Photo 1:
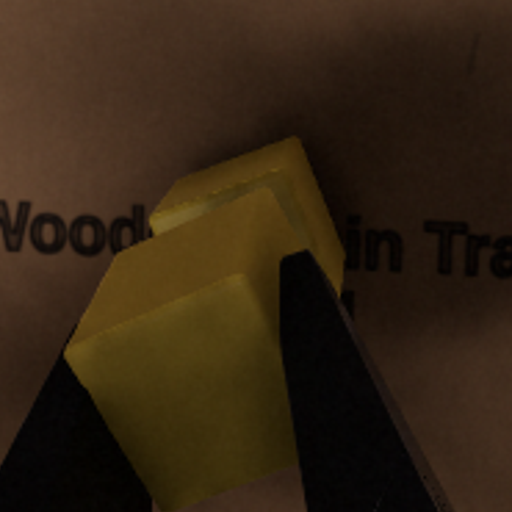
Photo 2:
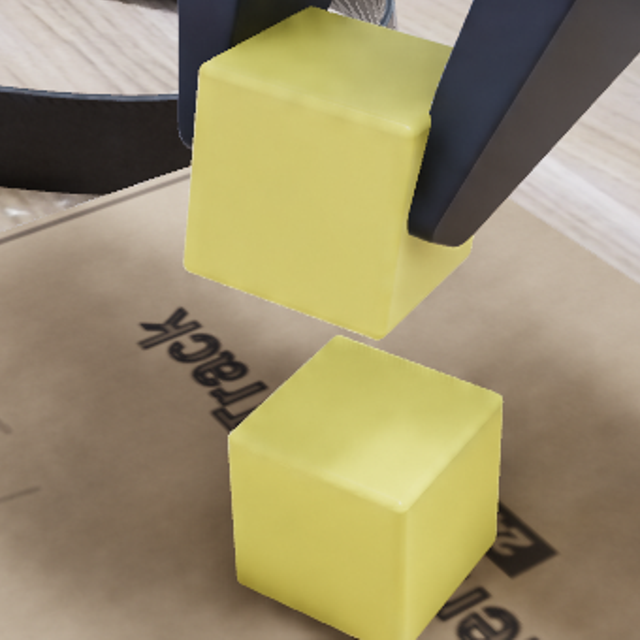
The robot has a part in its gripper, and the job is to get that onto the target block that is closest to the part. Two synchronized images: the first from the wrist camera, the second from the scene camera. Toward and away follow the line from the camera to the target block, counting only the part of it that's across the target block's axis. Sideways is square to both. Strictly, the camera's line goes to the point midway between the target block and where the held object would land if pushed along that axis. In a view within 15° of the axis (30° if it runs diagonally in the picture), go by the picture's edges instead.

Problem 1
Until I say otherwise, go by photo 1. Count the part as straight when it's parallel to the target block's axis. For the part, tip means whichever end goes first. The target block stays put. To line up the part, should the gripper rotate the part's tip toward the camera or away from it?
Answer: Rotate the tip 9° away from the camera.

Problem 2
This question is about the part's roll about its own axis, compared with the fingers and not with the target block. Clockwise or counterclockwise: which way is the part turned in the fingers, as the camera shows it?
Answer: counterclockwise

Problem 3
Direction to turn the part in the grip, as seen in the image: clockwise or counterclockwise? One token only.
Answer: clockwise

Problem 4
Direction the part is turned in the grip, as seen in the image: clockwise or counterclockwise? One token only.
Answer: counterclockwise

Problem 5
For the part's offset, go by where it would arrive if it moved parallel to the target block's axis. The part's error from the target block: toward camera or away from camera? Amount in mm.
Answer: Toward camera, 4.2 mm.

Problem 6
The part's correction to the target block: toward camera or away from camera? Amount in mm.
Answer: Away from camera, 4.2 mm.

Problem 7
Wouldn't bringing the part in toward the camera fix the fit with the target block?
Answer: No

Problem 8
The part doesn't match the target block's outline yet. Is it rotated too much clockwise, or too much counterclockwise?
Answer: It's rotated too much counterclockwise.

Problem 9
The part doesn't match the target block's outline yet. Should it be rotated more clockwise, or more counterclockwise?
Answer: It should be rotated more clockwise.

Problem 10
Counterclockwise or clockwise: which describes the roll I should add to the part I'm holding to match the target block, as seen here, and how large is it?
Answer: Clockwise, 5°.
